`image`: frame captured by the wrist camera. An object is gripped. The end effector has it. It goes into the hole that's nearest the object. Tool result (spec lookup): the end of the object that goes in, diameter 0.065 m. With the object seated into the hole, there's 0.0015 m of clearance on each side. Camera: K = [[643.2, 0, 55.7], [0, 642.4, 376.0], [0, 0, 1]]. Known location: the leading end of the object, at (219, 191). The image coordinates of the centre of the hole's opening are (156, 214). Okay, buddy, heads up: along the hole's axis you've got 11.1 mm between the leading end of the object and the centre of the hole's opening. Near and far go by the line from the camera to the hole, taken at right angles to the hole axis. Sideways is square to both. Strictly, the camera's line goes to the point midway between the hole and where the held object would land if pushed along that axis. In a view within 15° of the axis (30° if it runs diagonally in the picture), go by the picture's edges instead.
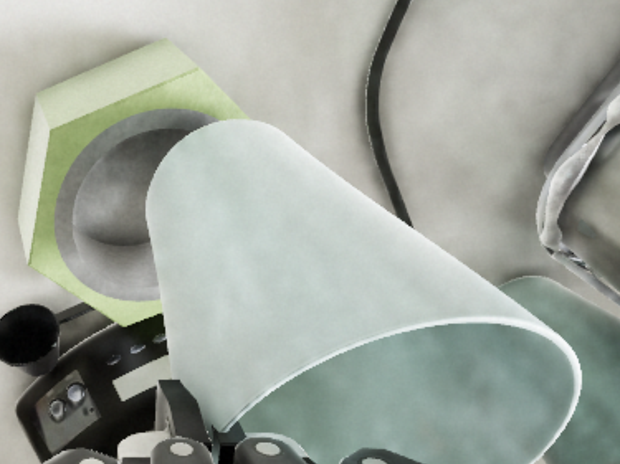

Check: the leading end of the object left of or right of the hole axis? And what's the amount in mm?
right, 24.2 mm
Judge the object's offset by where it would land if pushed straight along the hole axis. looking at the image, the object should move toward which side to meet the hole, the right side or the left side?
the left side
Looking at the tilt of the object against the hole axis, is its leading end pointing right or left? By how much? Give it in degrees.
right, 4°
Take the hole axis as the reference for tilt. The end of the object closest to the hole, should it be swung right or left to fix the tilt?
It should be swung left.
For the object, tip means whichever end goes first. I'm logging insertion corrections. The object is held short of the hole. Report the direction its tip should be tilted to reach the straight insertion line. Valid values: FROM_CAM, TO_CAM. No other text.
FROM_CAM
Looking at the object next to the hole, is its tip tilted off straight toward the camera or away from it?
Its tip is tilted off toward the camera.
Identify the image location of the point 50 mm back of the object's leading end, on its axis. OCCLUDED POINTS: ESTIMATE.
(265, 269)
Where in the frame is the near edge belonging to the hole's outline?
(109, 149)
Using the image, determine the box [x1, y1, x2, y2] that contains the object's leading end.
[146, 118, 294, 253]
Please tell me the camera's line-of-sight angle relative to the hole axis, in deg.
31°
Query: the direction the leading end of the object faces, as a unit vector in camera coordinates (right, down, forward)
[-0.11, -0.70, 0.70]
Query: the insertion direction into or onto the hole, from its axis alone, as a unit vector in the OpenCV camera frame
[-0.14, -0.64, 0.75]
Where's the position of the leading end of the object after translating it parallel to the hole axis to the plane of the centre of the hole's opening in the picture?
(210, 179)
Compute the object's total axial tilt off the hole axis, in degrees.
5°
